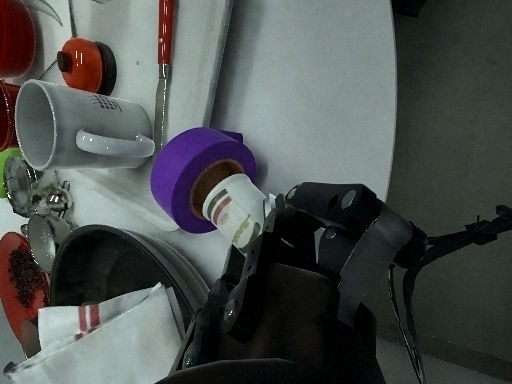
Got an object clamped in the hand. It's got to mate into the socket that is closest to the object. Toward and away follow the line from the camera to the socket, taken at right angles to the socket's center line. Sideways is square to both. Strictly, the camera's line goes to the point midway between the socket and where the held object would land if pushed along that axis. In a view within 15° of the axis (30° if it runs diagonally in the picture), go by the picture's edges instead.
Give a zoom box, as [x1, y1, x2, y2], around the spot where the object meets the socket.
[150, 130, 280, 260]
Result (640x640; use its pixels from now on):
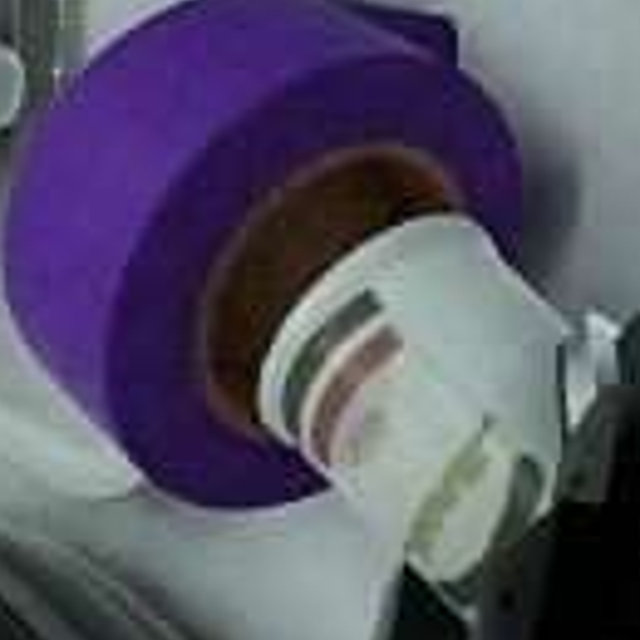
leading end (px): [375, 327]
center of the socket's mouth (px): [342, 297]
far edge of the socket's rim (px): [415, 353]
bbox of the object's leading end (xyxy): [254, 211, 484, 434]
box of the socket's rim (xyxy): [209, 158, 457, 428]
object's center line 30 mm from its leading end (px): [502, 457]
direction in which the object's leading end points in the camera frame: [-0.67, -0.62, 0.41]
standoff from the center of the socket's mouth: 8 mm
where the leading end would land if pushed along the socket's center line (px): [343, 302]
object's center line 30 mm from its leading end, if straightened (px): [506, 426]
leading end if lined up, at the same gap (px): [375, 322]
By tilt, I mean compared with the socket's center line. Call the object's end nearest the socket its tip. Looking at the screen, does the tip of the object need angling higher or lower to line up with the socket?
Lower
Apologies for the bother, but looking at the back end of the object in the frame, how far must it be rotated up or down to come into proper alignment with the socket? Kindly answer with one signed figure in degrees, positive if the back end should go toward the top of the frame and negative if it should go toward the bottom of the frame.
+8°
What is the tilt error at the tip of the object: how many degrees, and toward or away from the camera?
11° toward the camera
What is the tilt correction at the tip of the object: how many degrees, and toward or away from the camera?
11° away from the camera
